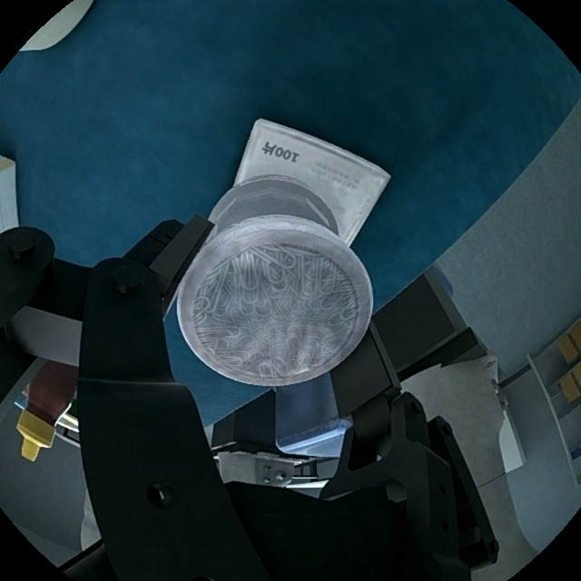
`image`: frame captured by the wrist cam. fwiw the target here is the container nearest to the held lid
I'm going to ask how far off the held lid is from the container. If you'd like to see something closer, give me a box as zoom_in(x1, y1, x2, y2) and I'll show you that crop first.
zoom_in(80, 170, 370, 460)
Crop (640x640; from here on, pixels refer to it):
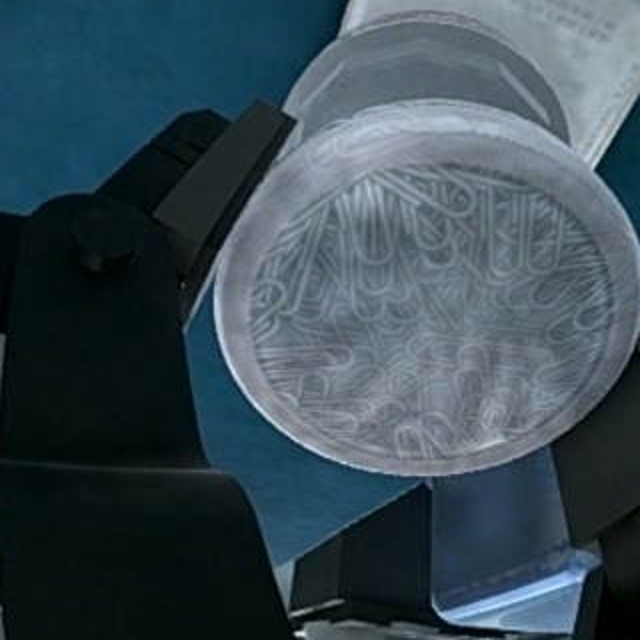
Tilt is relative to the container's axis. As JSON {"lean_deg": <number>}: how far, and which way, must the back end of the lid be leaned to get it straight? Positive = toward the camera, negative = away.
{"lean_deg": -12}
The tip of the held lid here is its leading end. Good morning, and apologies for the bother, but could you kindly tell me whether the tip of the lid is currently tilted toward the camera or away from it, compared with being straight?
Away
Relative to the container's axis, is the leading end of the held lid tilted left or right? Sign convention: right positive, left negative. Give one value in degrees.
-4
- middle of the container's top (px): (420, 187)
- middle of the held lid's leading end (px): (430, 301)
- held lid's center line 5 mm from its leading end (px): (432, 320)
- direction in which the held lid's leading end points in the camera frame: [-0.11, -0.50, 0.86]
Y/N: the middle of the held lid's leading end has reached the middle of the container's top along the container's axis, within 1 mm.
no
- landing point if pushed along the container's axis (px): (435, 187)
